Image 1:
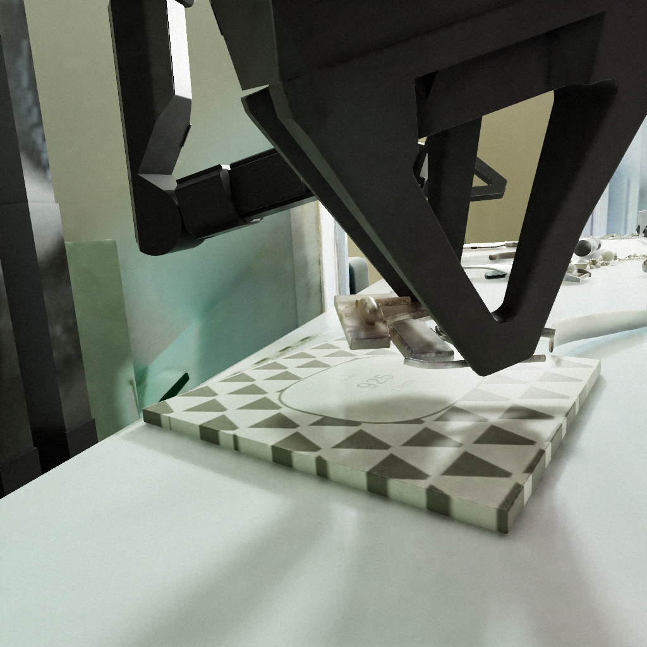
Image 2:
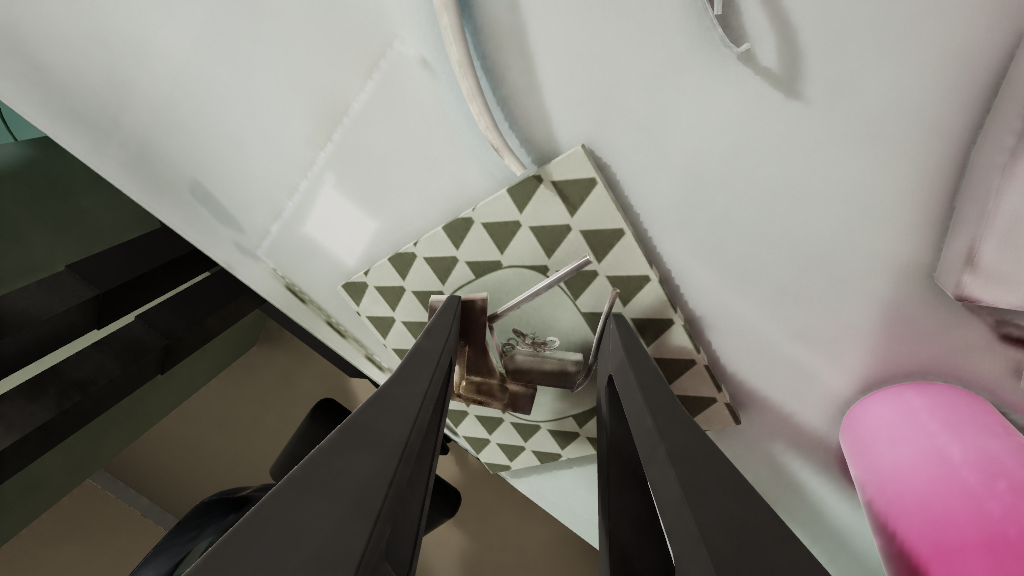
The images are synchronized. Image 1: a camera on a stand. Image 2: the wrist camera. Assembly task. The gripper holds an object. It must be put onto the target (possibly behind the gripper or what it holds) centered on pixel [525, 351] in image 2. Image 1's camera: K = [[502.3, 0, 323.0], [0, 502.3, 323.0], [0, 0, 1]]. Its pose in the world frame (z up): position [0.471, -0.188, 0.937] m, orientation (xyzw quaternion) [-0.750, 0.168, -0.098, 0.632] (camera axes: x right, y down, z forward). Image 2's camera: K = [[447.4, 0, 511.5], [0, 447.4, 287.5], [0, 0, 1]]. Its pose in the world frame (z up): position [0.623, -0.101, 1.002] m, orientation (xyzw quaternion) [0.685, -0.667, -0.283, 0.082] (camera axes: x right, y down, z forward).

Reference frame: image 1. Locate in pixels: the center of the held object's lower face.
[425, 330]
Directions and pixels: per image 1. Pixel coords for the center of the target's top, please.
[385, 382]
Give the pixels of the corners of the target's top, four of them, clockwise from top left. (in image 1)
[134, 408], [341, 335], [608, 359], [507, 512]
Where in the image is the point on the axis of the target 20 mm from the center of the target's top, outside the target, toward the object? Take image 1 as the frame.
[381, 311]
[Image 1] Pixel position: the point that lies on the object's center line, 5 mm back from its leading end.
[427, 314]
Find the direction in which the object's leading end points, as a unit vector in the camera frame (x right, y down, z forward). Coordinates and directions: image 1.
[-0.02, 0.92, 0.40]
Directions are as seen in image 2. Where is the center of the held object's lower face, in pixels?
[513, 342]
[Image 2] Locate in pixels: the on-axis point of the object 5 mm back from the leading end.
[512, 354]
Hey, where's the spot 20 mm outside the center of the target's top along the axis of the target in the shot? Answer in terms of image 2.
[506, 395]
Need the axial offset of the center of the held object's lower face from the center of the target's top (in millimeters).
12.9 mm
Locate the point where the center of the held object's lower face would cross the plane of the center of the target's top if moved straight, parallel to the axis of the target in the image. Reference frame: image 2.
[525, 317]
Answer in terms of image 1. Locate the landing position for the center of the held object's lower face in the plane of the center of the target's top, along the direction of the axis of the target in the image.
[426, 375]
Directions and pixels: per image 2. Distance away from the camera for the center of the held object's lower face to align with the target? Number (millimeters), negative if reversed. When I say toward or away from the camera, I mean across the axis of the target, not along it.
12.4
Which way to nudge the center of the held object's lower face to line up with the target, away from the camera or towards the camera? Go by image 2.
away
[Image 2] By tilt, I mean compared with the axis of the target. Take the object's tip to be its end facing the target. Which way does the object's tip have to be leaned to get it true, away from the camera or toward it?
Toward
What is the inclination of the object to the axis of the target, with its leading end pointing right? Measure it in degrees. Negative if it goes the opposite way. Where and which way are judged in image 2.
-13
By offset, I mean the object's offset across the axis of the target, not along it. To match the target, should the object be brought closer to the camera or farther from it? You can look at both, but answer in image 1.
Closer
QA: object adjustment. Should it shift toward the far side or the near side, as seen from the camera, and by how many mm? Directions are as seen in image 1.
Near side, 6.2 mm
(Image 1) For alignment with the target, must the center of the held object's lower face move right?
no
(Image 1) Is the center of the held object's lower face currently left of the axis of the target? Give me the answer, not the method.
no
